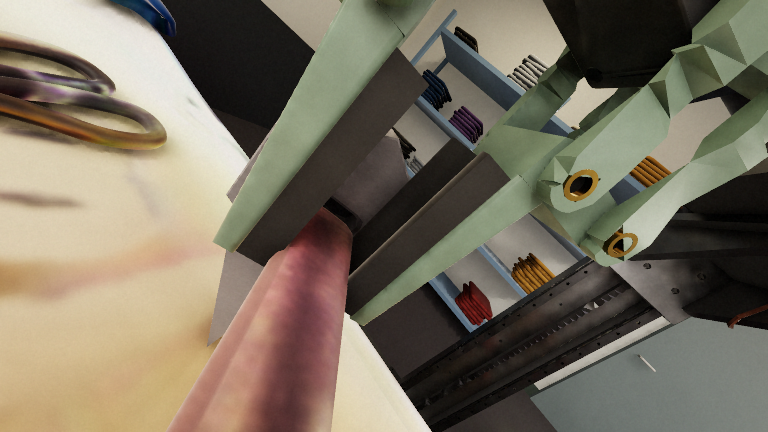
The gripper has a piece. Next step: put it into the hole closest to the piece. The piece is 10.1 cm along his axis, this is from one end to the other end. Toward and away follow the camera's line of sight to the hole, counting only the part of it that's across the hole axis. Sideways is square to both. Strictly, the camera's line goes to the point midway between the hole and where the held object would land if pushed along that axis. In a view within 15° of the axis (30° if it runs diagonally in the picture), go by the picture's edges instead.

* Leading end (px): [326, 219]
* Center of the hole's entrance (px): [330, 213]
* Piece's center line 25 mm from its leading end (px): [310, 269]
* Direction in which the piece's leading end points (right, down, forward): [-0.06, -0.46, 0.88]
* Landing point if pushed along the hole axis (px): [326, 219]
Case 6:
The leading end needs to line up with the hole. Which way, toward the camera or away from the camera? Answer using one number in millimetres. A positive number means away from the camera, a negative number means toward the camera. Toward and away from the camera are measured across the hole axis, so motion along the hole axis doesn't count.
-2.5
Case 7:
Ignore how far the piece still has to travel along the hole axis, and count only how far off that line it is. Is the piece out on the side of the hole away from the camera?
Yes
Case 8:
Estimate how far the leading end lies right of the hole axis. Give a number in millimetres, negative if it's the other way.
-0.7
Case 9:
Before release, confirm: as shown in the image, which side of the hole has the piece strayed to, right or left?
Left
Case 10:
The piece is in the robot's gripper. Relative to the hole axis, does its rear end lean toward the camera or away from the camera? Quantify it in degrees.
0 deg
